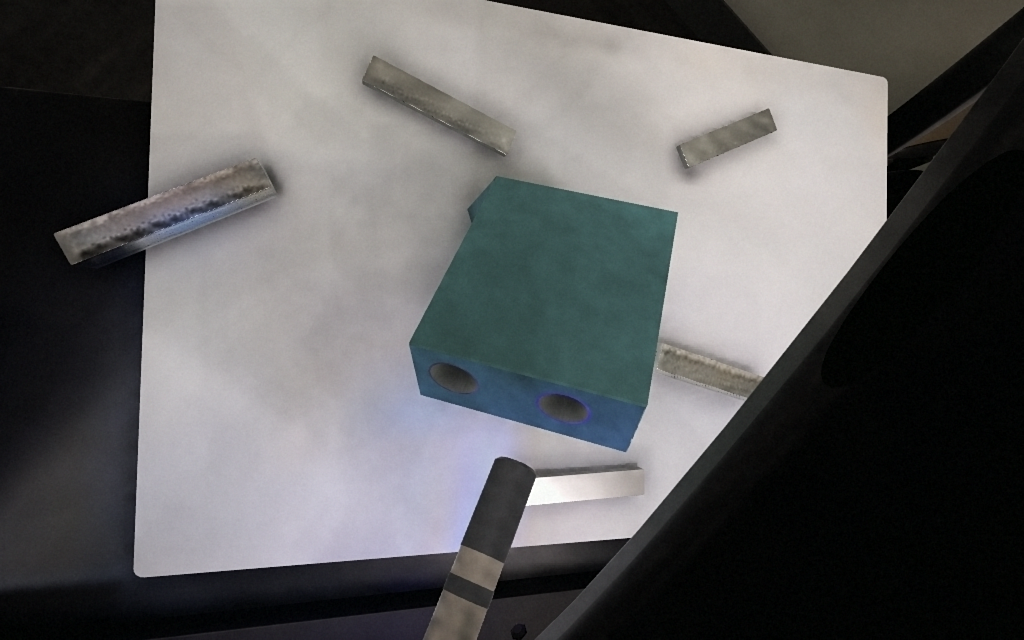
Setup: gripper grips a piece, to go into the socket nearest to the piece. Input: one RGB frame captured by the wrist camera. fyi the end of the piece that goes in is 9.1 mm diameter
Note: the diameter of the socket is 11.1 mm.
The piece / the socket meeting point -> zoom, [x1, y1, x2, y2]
[380, 320, 670, 610]
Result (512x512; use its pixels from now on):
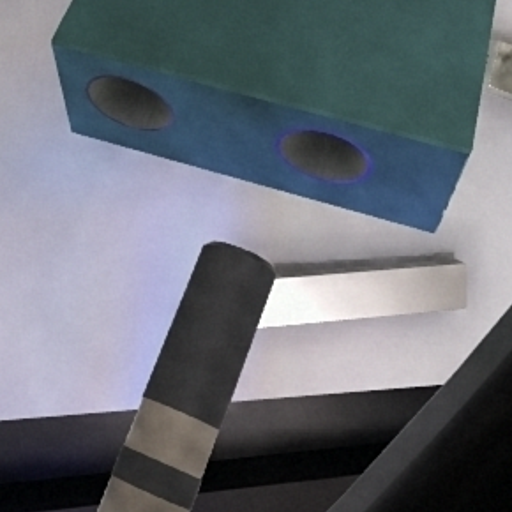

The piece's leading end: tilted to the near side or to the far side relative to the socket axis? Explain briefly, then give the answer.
If it were straight, the piece would be seen about 67° from end-on
It's seen about 78° from end-on
Its tail end leans 78 - 67 = 11° to the far side, so its leading end points to the near side
Final answer: near side

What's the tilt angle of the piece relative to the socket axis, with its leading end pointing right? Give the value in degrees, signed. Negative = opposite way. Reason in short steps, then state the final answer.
Leading end at [241, 255]
20 mm back along its center line: [173, 432]
If it were straight, that would be at [186, 431]
The difference has a component of 13.4 px left
At about 9.54 px/mm, that's 13.4 / 9.54 = 1.4 mm
Its tail end leans asin(1.4 / 20) = 4° that way, so its leading end points right
Final answer: 4

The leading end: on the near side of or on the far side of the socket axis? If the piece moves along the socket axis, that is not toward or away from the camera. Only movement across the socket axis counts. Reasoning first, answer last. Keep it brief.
Leading end at [241, 255], socket at [323, 156]
Gap along the axis ≈ 14.7 mm
Pushed straight in, it lands at [274, 149]
Its miss has a component of 7.2 px to the far side
Scale that way ≈ 3.98 px/mm
Offset = 7.2 / 3.98 = 1.8 mm
Final answer: far side
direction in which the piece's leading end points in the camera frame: [0.37, -0.82, 0.43]
